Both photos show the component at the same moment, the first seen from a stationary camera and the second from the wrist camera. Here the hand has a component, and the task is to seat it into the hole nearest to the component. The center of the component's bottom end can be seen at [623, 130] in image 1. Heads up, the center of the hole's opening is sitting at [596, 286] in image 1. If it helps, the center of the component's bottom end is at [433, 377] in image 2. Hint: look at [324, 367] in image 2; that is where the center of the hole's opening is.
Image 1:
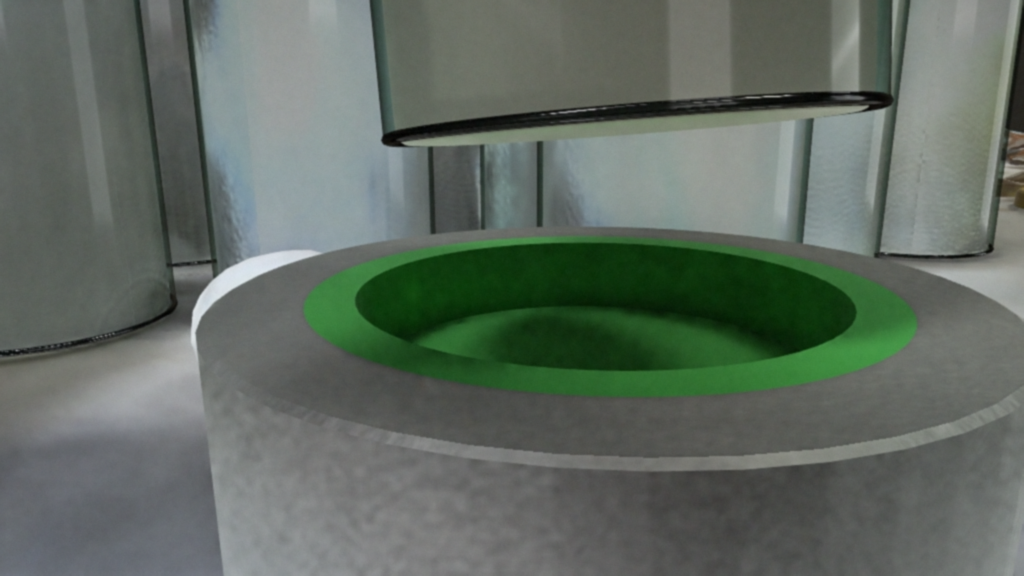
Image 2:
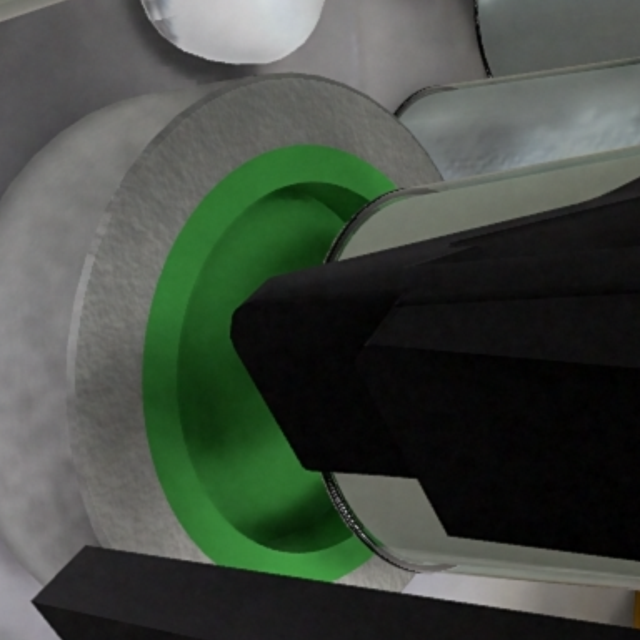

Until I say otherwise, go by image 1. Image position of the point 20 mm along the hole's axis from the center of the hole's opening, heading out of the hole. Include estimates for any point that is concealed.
[599, 153]
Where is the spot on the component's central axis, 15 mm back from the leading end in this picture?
[619, 24]
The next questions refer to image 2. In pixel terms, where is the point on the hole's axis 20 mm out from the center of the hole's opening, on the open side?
[405, 372]
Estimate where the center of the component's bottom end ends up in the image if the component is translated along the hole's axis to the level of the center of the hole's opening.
[340, 371]
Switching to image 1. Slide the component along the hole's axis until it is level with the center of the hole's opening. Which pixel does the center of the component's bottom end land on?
[619, 282]
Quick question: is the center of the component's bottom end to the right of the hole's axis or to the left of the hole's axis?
Right
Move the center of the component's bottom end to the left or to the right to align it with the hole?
Left
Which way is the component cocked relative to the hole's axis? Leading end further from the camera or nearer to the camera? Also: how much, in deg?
Nearer, 4°
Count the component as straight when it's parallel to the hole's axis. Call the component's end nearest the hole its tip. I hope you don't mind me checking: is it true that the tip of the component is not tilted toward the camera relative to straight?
No
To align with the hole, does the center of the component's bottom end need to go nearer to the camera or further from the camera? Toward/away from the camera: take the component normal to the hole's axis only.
Nearer
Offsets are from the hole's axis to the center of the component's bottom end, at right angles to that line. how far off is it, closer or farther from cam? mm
farther, 3.3 mm
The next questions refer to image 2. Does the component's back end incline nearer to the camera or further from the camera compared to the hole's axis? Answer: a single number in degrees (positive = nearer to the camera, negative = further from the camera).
0
